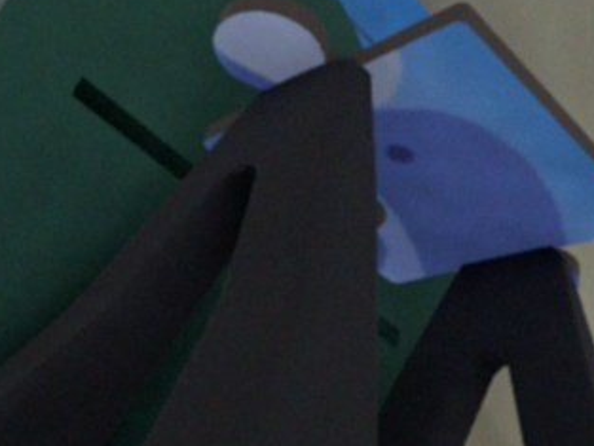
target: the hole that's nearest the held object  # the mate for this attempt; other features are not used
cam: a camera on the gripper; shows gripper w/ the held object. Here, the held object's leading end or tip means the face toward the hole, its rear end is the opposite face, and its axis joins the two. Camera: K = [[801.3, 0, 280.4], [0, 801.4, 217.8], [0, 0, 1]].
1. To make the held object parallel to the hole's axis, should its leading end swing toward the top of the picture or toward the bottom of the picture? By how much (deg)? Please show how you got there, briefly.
Leading end at (308, 212)
30 mm back along its center line: (493, 151)
If it were straight, that would be at (493, 149)
The difference has a component of 1.7 px toward the bottom of the picture
At about 8.69 px/mm, that's 1.7 / 8.69 = 0.2 mm
Its rear end leans asin(0.2 / 30) = 0° that way
=> 0°

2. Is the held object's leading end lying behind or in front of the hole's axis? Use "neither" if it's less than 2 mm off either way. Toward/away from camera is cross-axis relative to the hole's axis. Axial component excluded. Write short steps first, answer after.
Leading end at (308, 212), hole at (259, 230)
Gap along the axis ≈ 7.1 mm
Pushed straight in, it lands at (274, 223)
Its miss has a component of 15.6 px away from the viewer
Scale that way ≈ 4.83 px/mm
Offset = 15.6 / 4.83 = 3.2 mm
=> behind

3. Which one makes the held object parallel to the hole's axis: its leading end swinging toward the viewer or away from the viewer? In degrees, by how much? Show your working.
If it were straight, the held object would be seen about 48° from end-on
It's seen about 48° from end-on
Its rear end leans 48 - 48 = 0°
=> 0°

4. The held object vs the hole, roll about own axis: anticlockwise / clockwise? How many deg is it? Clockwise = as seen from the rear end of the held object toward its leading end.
4° anticlockwise
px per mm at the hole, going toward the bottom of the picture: 6.9
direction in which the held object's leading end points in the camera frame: [-0.69, 0.23, 0.69]
